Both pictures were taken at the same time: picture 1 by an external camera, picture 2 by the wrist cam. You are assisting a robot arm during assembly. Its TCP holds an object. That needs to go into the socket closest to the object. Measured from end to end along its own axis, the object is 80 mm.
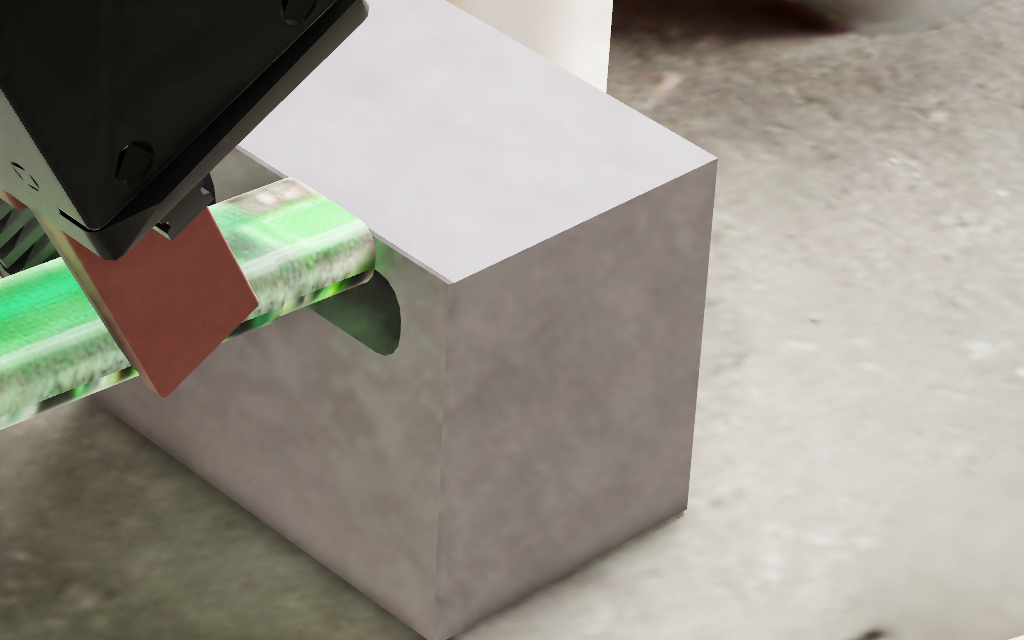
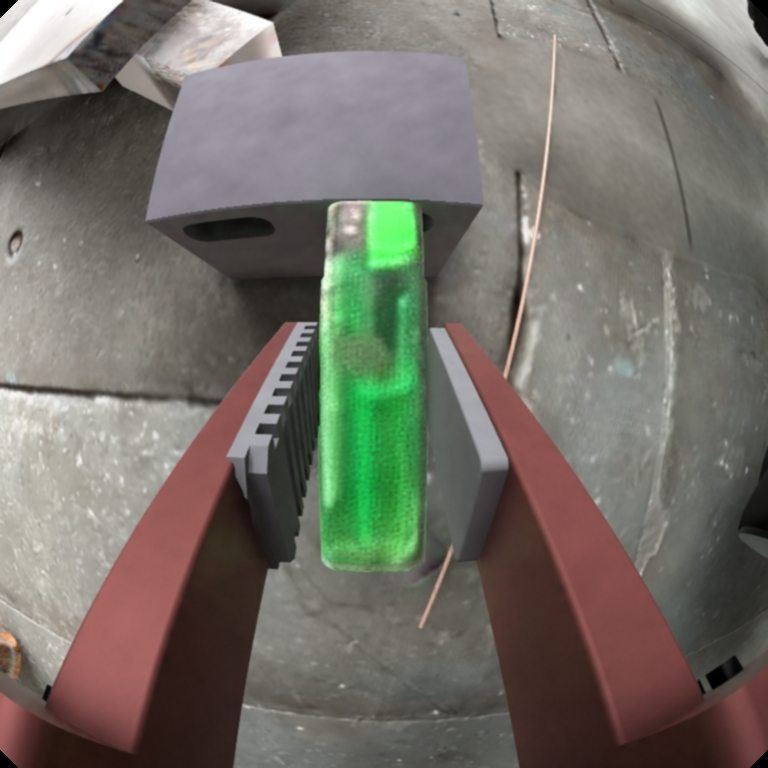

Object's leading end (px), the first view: [325, 229]
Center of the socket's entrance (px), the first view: [341, 288]
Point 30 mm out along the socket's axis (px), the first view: [182, 362]
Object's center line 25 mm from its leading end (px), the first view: [192, 280]
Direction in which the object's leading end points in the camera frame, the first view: [0.73, -0.30, 0.62]
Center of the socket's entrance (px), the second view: [382, 222]
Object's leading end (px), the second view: [374, 212]
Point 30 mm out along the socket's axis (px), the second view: [382, 336]
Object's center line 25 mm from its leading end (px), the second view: [373, 314]
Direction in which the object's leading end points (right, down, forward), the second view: [0.00, -1.00, 0.04]
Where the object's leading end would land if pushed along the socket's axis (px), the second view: [374, 206]
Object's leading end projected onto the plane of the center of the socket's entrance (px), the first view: [333, 226]

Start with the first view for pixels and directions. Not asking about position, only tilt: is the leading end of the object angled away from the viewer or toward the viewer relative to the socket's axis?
Away

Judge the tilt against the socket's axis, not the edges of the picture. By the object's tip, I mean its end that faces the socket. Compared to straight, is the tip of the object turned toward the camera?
No

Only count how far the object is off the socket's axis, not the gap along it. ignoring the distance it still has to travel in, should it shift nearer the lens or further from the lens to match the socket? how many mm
further from the lens, 5 mm

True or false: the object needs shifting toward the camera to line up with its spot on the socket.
False
